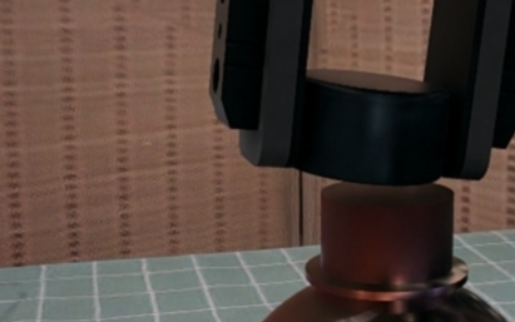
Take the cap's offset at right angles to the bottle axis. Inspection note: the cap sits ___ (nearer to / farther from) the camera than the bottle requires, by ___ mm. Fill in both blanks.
Farther from, 2.0 mm
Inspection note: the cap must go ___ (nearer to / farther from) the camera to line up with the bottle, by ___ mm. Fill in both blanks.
Nearer to, 2.0 mm
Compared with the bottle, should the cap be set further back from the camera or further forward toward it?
Further forward
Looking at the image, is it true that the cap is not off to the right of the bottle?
Yes
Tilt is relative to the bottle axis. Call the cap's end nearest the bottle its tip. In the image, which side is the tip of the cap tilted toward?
Left
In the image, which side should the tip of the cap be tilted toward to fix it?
Right
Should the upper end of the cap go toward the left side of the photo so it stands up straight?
Yes
